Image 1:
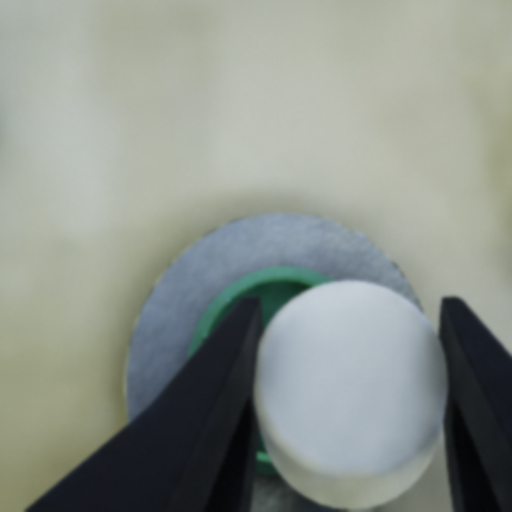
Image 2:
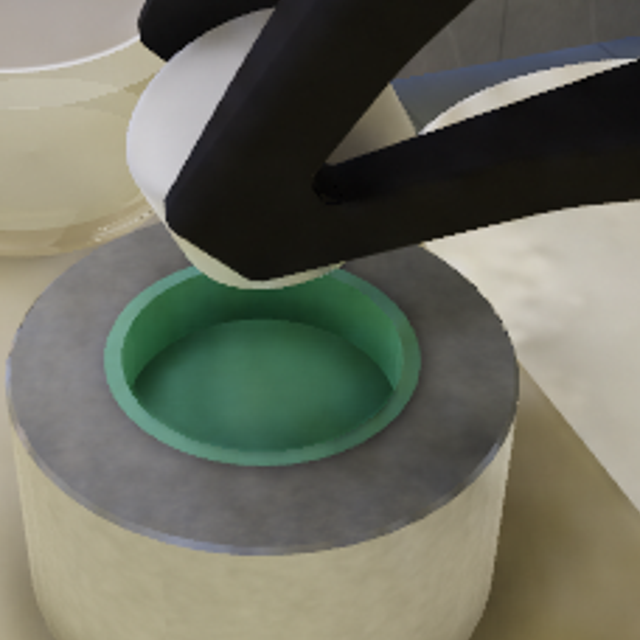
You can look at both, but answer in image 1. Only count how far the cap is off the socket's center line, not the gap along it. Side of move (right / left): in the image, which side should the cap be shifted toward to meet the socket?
Left
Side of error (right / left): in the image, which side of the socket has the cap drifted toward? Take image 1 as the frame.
Right
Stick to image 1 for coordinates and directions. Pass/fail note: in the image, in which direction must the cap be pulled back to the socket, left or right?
Left
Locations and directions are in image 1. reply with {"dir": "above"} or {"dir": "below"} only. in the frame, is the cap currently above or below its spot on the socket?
{"dir": "below"}
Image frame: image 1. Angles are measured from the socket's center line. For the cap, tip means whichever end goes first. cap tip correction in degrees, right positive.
-9
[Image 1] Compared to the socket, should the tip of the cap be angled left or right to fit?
Left.
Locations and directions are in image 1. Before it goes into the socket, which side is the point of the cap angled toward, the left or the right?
It's angled toward the right.
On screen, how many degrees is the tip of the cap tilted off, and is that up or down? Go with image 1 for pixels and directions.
25°, down
